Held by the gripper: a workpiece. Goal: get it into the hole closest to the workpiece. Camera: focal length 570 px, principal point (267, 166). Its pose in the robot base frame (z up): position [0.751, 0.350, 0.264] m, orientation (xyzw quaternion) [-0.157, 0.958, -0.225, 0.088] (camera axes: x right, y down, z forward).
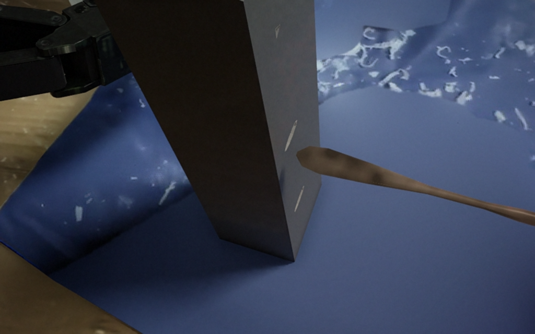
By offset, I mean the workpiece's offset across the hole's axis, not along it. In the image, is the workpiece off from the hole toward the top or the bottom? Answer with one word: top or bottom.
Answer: bottom
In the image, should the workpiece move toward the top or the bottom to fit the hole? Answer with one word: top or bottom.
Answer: top
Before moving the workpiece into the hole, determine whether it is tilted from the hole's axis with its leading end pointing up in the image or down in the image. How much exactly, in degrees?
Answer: 0 deg
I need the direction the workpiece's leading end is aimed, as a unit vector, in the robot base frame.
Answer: [1.00, -0.01, -0.01]
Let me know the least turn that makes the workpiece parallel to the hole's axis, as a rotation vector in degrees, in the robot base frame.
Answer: [0, 0, 0]
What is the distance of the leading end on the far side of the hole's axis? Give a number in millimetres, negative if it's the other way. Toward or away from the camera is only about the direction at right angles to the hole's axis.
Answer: -5.9
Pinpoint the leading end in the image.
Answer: (296, 153)
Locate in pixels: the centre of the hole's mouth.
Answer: (291, 135)
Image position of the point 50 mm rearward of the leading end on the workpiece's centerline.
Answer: (454, 196)
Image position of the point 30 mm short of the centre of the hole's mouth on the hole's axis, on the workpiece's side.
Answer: (379, 158)
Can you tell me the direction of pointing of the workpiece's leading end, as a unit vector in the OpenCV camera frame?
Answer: [-0.93, -0.26, 0.25]
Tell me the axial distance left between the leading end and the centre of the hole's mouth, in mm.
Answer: 4.6 mm
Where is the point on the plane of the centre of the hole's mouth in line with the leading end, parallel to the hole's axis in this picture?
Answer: (283, 149)
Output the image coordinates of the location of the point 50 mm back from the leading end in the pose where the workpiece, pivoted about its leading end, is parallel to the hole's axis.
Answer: (454, 196)
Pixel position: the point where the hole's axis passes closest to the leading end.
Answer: (304, 139)
